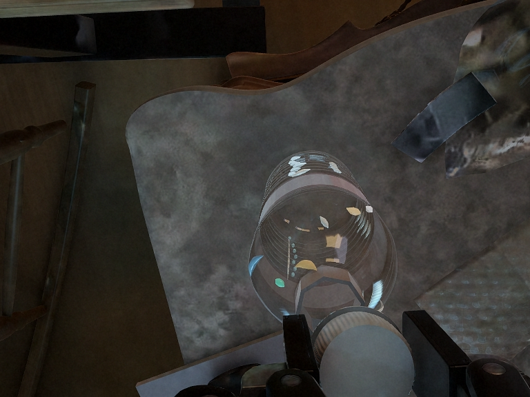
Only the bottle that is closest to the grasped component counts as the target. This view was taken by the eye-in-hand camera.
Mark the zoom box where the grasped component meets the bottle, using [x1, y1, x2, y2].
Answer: [260, 197, 460, 397]
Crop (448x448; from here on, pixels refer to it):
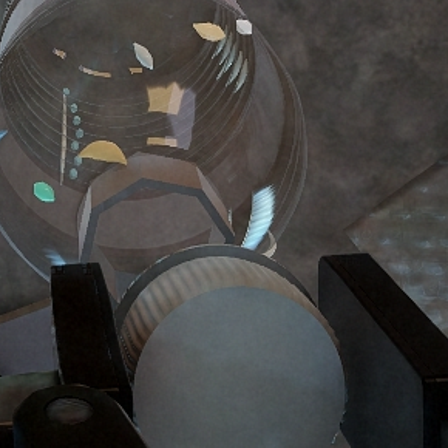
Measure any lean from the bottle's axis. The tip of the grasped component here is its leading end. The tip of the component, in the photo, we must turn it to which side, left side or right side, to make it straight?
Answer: right
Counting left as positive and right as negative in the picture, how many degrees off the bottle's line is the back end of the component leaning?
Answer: -6°
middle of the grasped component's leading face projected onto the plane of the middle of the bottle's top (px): [198, 280]
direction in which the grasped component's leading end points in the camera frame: [-0.02, -0.01, 1.00]
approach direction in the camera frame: [0.05, -0.22, 0.97]
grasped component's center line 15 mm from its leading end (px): [238, 390]
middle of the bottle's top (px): [156, 250]
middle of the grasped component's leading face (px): [215, 353]
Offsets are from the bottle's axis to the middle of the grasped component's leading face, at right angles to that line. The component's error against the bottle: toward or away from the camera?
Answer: Away
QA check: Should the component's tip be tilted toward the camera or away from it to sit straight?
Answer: The tip should be tilted 11° toward the camera.
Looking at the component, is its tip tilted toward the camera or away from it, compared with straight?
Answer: away
